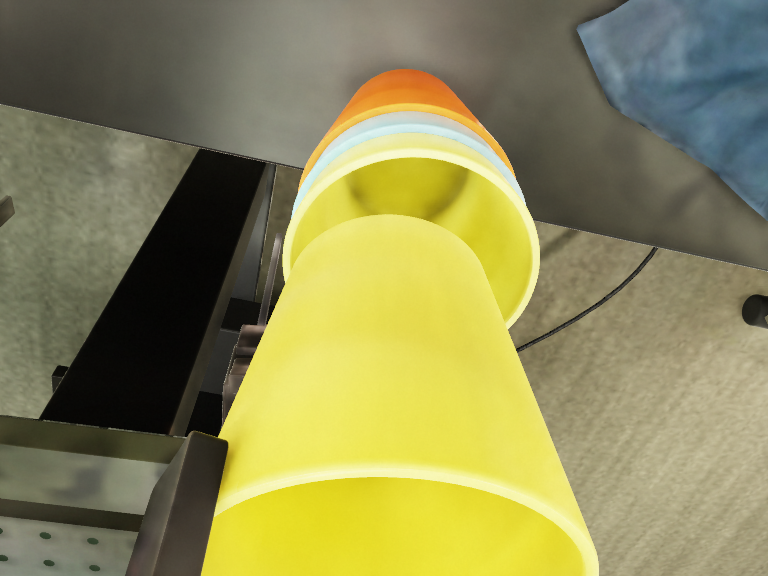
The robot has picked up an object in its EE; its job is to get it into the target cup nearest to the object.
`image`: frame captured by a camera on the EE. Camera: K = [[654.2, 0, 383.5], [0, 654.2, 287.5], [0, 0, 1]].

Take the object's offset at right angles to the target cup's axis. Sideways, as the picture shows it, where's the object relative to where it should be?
Too far left

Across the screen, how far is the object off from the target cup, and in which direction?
7 mm to the left

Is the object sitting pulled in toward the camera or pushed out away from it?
Pulled in toward the camera, 3 mm.

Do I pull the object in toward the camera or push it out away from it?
Push it out away from the camera, 3 mm.

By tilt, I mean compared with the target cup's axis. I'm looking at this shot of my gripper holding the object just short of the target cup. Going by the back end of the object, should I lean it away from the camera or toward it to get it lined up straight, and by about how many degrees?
Toward the camera, 7°
